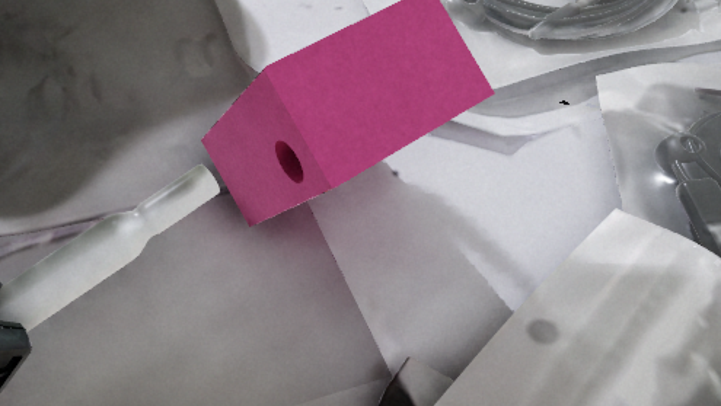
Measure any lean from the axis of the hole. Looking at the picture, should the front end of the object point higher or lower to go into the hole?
lower
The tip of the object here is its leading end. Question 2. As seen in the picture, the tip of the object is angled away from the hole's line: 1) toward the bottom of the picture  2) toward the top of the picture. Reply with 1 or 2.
2
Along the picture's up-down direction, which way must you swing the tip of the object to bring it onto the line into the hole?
Downward
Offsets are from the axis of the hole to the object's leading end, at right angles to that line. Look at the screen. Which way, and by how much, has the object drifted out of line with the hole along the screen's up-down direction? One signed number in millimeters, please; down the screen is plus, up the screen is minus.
-4.4 mm
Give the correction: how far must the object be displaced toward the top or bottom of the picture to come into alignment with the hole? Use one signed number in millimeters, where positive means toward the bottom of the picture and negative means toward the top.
+4.4 mm
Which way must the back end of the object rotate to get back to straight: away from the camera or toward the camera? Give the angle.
Toward the camera, 9°
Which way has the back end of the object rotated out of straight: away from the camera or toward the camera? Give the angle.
Away from the camera, 9°
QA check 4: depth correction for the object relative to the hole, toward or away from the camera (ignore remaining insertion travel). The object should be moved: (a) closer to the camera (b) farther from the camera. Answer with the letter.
b
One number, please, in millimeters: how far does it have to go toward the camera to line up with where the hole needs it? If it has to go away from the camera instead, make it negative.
-8.2 mm
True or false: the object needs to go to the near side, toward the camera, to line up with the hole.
False
